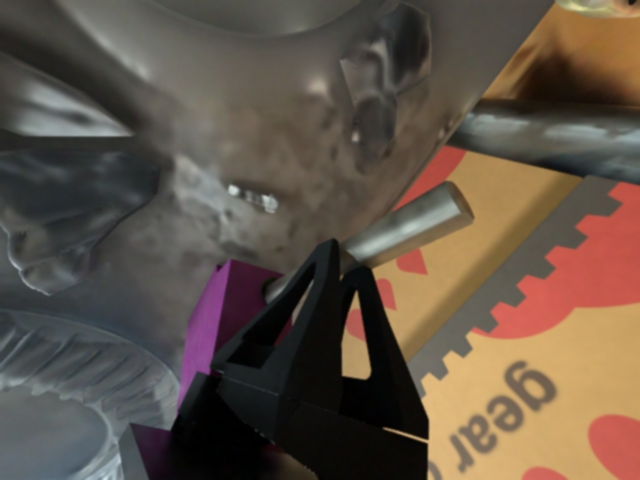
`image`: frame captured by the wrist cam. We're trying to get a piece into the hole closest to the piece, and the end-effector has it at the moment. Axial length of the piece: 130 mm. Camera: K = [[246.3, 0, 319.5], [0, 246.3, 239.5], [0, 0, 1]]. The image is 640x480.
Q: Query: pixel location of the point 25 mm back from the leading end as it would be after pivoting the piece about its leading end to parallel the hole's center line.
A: [295, 284]
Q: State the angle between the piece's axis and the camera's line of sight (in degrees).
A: 38
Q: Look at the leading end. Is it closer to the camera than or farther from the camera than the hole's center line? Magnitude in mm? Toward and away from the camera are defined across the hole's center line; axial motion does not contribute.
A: 2.7 mm closer
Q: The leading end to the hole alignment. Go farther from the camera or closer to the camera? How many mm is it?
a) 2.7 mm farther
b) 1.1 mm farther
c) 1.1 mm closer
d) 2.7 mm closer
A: a
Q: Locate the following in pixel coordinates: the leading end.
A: [275, 296]
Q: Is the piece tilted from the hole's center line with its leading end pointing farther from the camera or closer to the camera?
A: Closer
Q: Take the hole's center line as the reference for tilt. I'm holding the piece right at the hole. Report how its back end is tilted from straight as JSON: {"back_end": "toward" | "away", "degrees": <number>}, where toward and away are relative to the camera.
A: {"back_end": "away", "degrees": 2}
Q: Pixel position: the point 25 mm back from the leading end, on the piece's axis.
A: [297, 285]
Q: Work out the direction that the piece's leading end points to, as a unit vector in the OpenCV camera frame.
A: [-0.67, 0.43, 0.60]
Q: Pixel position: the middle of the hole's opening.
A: [275, 291]
